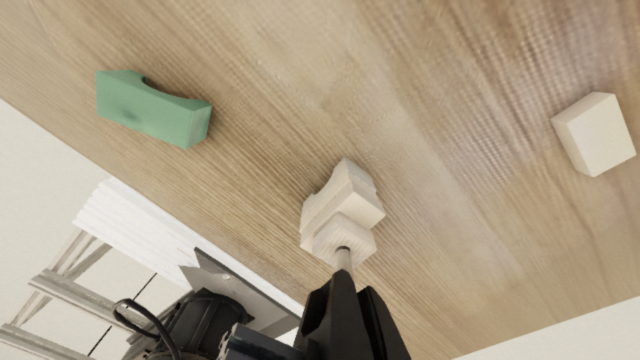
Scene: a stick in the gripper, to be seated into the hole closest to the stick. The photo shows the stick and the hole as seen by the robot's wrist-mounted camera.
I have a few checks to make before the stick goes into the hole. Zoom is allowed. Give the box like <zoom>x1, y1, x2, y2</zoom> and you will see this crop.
<zoom>280, 200, 380, 300</zoom>
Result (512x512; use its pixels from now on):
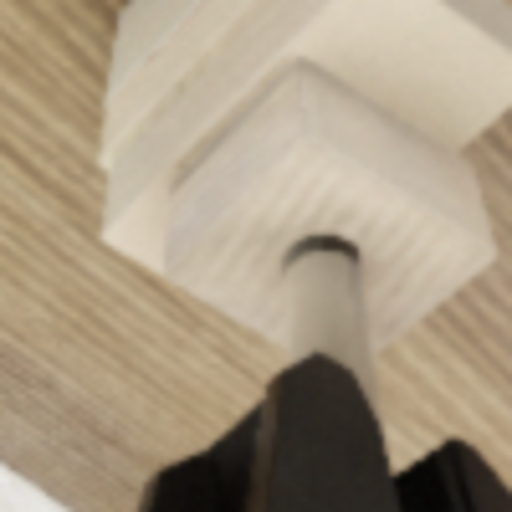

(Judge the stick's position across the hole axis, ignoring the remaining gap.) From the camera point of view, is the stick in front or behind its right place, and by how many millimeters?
In front, 1.6 mm

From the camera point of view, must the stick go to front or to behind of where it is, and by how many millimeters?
To behind, 1.6 mm

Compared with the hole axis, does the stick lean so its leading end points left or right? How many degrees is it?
Left, 0.9°
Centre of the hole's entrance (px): (323, 265)
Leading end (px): (323, 277)
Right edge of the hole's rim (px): (363, 263)
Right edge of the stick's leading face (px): (362, 275)
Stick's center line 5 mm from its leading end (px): (326, 310)
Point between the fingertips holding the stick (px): (338, 461)
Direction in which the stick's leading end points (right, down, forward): [0.02, -0.45, 0.89]
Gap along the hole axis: 3.4 mm
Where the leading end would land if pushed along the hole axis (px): (321, 256)
